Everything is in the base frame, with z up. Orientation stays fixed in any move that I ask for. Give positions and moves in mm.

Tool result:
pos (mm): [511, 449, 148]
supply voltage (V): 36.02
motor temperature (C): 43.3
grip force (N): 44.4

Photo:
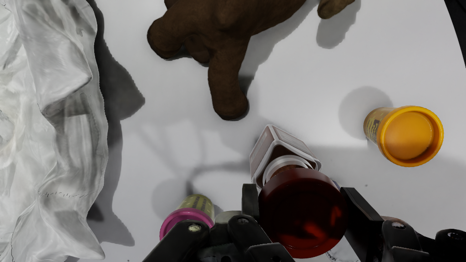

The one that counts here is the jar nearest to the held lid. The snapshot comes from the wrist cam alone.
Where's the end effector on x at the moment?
511
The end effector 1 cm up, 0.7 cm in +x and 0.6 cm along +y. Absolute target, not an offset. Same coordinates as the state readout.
[518, 455, 158]
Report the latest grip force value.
44.4 N
